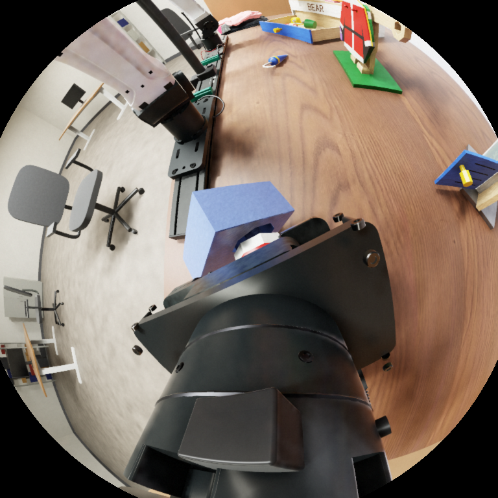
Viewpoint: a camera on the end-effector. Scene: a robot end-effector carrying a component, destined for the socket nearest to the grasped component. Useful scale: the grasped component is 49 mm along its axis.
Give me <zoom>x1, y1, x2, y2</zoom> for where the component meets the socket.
<zoom>200, 190, 300, 290</zoom>
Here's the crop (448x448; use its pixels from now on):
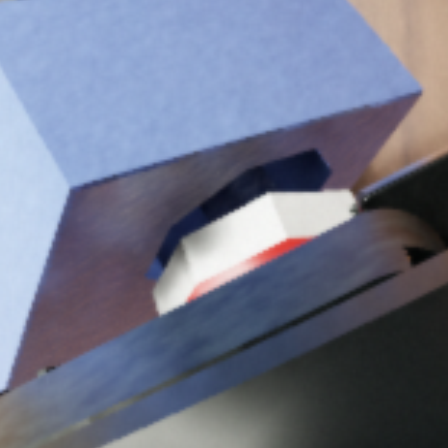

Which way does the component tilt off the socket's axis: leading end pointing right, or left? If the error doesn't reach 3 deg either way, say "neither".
right

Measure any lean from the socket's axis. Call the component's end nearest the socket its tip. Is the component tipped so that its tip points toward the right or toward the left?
Its tip points toward the right.

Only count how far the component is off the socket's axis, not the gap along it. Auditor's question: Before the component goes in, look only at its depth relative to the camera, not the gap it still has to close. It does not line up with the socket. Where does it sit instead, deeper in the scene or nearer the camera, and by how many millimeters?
Nearer the camera, 9.7 mm

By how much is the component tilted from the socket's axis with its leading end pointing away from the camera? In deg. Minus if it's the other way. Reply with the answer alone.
10

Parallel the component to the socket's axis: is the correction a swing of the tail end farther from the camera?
yes
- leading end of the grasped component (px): (264, 257)
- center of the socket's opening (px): (241, 222)
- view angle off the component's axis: 63 deg
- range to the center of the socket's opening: 16.8 cm
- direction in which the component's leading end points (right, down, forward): [-0.31, -0.83, 0.46]
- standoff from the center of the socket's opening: 11.5 mm
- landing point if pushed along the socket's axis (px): (231, 208)
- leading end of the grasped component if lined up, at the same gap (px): (273, 268)
